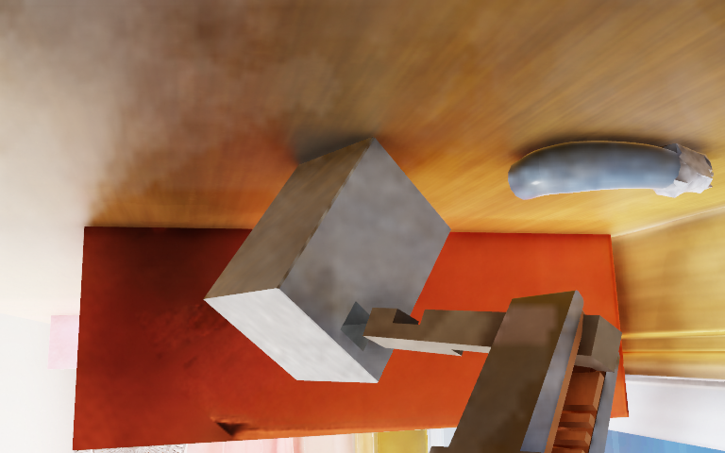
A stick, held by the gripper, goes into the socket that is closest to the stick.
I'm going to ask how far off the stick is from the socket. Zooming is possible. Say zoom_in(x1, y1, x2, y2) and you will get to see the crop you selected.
zoom_in(320, 240, 500, 420)
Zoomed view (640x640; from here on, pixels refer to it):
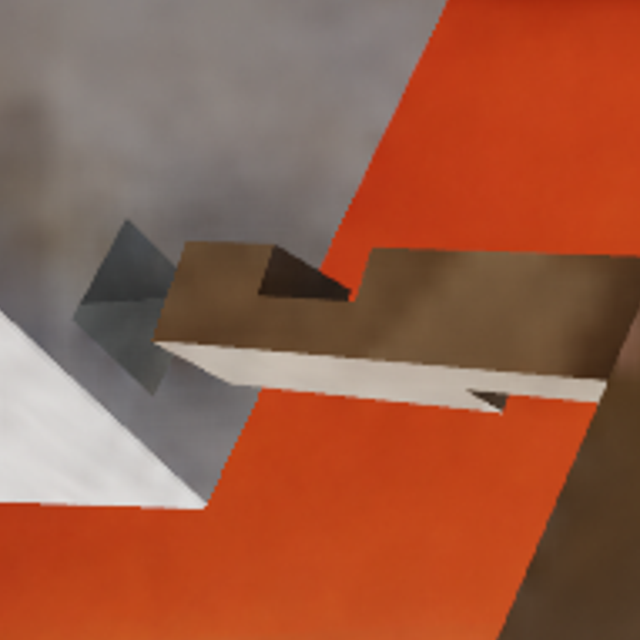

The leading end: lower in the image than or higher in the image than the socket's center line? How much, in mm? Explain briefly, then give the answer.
Leading end at [208, 312], socket at [140, 307]
Gap along the axis ≈ 8.7 mm
Pushed straight in, it lands at [138, 316]
Its miss has a component of 9.3 px down in the image
Scale that way ≈ 11.79 px/mm
Offset = 9.3 / 11.79 = 0.8 mm
Answer: lower, 0.8 mm

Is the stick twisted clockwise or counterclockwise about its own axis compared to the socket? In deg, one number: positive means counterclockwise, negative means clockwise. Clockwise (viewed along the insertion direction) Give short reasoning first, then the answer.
Across its leading end, its midline runs from [190, 362] to [224, 263]
Matched to the socket, that would run from [182, 355] to [233, 269]
So it's rolled about 14° counterclockwise
Answer: 14

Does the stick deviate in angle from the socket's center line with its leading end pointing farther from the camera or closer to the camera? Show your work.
If it were straight, the stick would be seen about 43° from end-on
It's seen about 40° from end-on
Its tail end leans 43 - 40 = 3° closer to the camera, so its leading end points farther from the camera
Answer: farther

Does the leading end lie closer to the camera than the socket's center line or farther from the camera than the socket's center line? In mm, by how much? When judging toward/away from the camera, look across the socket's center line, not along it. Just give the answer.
closer, 0.2 mm

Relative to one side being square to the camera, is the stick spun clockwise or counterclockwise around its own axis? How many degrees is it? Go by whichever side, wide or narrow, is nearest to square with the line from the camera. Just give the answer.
clockwise, 20 degrees
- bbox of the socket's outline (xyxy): [71, 217, 205, 397]
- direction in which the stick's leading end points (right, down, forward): [-0.62, 0.08, 0.78]
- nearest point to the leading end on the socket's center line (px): [209, 302]
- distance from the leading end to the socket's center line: 0.8 mm
